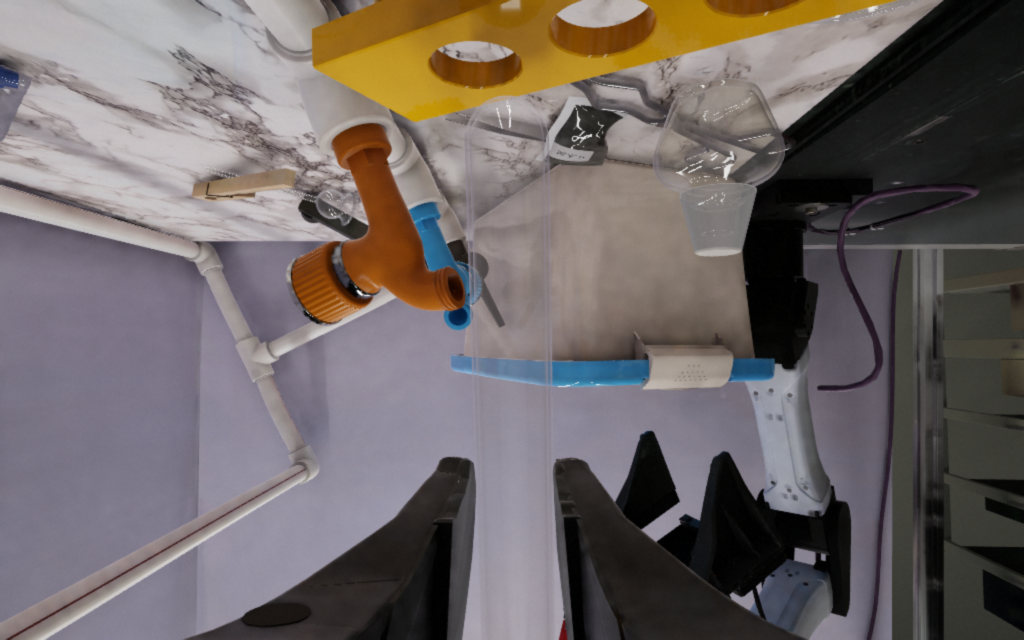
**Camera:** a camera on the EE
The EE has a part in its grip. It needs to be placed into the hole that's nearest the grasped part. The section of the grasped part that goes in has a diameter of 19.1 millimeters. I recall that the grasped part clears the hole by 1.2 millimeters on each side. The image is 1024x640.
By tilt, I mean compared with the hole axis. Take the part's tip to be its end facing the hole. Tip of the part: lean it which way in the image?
Right

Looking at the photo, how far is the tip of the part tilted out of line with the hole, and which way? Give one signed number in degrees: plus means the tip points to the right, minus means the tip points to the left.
-1.8°

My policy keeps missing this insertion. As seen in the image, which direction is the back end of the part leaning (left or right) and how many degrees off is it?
Right, 1.8 degrees

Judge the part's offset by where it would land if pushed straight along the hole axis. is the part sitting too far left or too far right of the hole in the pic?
too far right

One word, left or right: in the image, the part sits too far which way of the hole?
right

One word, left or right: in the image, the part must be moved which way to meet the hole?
left

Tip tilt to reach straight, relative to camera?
10.5° away from the camera.

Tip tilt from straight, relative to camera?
10.5° toward the camera.

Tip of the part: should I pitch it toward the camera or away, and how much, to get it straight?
Away, 10.5°

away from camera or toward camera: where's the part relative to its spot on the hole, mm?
toward camera, 5.3 mm

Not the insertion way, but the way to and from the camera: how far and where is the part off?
5.3 mm too close to the camera

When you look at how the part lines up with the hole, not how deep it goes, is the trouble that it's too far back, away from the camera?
No
